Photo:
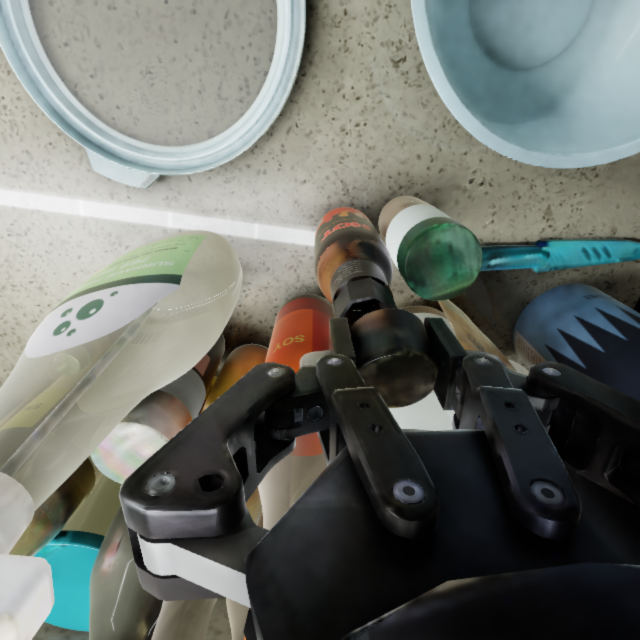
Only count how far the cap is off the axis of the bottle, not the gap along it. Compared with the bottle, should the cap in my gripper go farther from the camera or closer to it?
It should go closer to the camera.

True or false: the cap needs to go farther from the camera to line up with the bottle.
False

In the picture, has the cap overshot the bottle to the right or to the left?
It has overshot to the right.

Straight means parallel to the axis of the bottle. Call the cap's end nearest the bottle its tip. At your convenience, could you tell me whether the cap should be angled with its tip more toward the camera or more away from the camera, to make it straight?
Away

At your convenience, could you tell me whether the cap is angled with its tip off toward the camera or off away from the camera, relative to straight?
Toward

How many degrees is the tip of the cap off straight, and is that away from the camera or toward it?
15°, toward the camera

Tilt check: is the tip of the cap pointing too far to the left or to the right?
right
